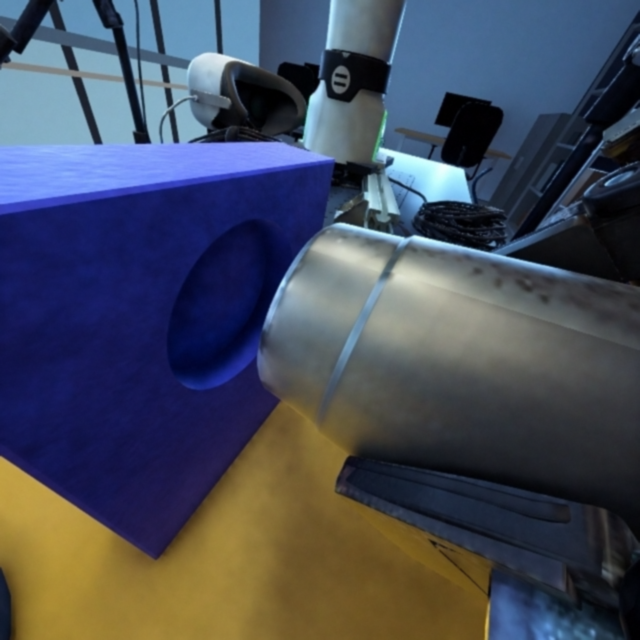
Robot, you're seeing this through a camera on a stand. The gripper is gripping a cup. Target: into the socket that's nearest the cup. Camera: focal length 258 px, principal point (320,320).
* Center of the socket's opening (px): (245,310)
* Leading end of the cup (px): (306,308)
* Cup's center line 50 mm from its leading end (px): (485,395)
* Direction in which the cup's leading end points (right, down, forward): [-0.87, -0.43, 0.24]
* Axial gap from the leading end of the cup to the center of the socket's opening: 16.5 mm
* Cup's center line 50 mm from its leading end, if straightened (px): (486,395)
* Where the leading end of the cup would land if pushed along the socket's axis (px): (259,286)
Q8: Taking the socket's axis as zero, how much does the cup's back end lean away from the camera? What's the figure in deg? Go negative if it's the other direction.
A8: 1
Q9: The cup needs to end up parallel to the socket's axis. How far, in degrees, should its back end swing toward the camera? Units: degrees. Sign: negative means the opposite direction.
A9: 1
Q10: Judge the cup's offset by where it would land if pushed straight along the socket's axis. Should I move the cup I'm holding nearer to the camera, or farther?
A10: I should move it nearer.
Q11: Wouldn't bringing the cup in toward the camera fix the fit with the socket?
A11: Yes
